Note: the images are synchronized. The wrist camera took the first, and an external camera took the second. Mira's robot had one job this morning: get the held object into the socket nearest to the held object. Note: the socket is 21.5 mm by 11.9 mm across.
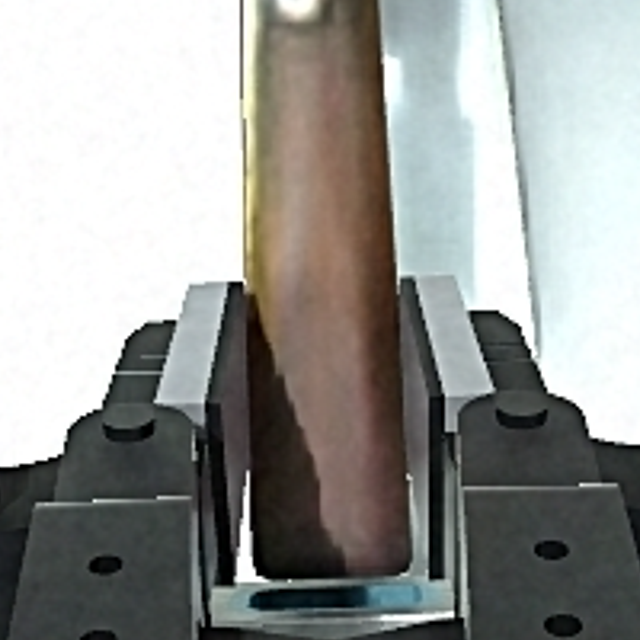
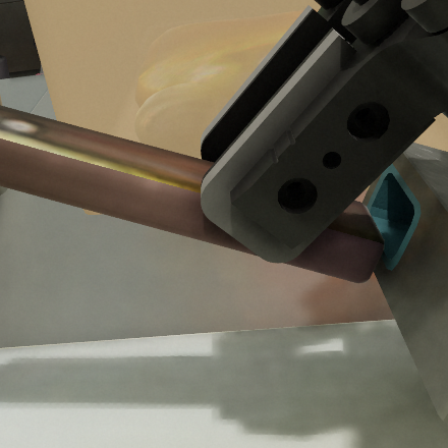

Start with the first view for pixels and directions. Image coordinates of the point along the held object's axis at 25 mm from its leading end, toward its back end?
(325, 385)

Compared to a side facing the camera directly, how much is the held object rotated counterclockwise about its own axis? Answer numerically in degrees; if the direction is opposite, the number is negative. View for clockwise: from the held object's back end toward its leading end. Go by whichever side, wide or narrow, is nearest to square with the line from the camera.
-1

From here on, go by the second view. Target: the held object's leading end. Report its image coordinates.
(369, 243)

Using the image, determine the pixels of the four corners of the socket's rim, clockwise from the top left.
(389, 168), (417, 211), (390, 264), (366, 216)

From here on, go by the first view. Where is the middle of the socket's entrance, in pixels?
(335, 597)

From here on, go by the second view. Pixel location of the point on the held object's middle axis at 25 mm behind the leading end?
(254, 212)

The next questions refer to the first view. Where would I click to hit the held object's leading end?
(333, 574)

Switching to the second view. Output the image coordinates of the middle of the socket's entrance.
(389, 214)

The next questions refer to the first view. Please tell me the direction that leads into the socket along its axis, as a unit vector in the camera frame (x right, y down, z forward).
[0.04, 0.99, -0.14]

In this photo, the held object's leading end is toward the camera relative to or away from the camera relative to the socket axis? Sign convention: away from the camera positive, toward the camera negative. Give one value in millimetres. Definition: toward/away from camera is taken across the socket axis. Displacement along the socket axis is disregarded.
+7.3

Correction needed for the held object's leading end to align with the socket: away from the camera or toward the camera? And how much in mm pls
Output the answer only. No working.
7.3 mm toward

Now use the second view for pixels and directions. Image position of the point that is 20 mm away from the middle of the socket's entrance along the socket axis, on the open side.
(296, 189)

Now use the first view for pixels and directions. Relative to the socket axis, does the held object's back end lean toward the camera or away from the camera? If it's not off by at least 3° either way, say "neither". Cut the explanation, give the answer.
neither

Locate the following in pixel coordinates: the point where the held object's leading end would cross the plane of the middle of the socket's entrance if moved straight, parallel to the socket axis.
(333, 585)

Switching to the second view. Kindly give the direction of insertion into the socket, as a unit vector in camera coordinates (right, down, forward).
[0.97, 0.25, 0.08]

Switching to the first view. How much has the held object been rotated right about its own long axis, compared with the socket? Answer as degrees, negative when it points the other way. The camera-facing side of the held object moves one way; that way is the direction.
0

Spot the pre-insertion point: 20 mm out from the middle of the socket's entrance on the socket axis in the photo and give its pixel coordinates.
(328, 440)

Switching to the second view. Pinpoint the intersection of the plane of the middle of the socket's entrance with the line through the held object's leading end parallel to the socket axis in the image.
(375, 245)

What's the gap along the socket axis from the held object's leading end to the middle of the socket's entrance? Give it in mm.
1.4 mm

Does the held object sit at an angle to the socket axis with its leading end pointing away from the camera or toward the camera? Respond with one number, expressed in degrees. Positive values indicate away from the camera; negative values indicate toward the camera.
0

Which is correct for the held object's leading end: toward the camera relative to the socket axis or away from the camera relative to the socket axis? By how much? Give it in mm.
2.5 mm away

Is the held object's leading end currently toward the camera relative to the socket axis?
No
